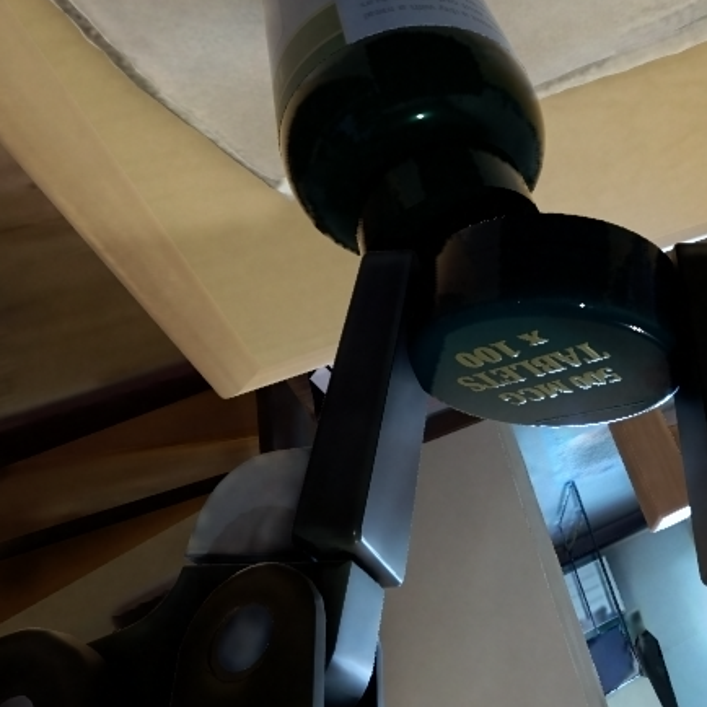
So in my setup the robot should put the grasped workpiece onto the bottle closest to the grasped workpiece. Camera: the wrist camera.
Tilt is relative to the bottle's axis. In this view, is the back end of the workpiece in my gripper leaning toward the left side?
Yes
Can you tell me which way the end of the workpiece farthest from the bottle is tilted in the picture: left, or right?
Left
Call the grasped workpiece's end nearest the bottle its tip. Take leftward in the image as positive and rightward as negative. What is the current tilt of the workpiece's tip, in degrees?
-23°
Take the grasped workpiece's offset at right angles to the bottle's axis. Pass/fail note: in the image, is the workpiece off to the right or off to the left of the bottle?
Off to the right
